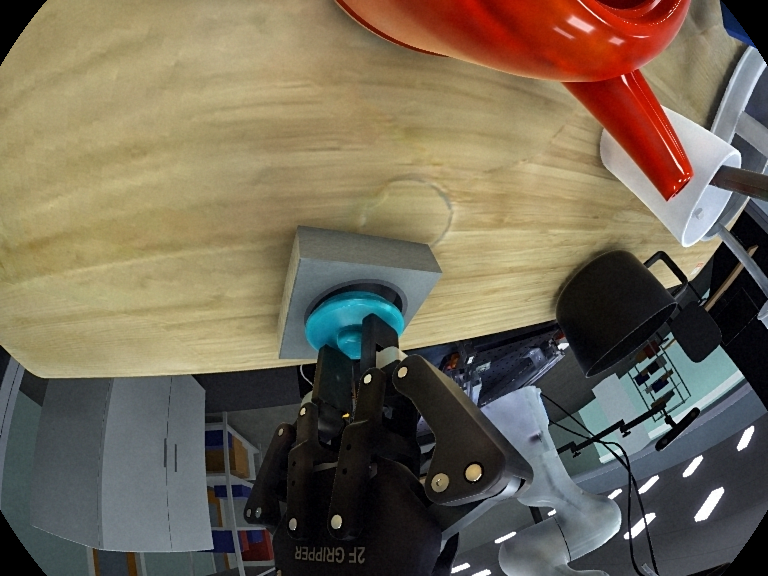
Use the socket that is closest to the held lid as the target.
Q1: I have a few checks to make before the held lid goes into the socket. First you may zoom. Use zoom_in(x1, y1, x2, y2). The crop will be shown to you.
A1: zoom_in(260, 180, 470, 390)
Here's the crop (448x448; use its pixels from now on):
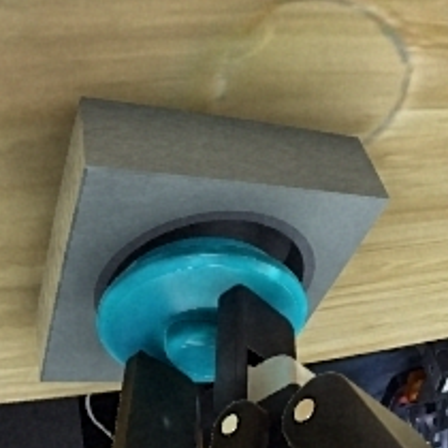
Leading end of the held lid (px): [199, 295]
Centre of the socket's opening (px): [206, 291]
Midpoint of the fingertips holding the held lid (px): [207, 339]
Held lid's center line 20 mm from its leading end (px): [206, 356]
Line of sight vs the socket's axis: 54.3°
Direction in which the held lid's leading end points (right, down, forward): [-0.16, -0.71, 0.69]
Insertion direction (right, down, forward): [-0.24, -0.73, 0.64]
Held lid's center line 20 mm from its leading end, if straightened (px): [213, 357]
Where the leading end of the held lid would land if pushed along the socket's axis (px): [197, 286]
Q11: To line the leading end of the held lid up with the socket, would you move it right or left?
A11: Right
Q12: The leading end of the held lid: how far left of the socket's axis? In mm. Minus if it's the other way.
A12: 2.2
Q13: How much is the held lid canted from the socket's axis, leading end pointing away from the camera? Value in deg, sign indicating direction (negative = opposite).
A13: 3.3
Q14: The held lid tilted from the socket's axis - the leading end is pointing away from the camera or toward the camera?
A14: Away
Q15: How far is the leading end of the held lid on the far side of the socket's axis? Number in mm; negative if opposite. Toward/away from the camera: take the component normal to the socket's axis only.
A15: -3.1
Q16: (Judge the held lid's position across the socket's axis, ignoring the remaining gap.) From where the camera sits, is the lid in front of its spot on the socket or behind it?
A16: in front
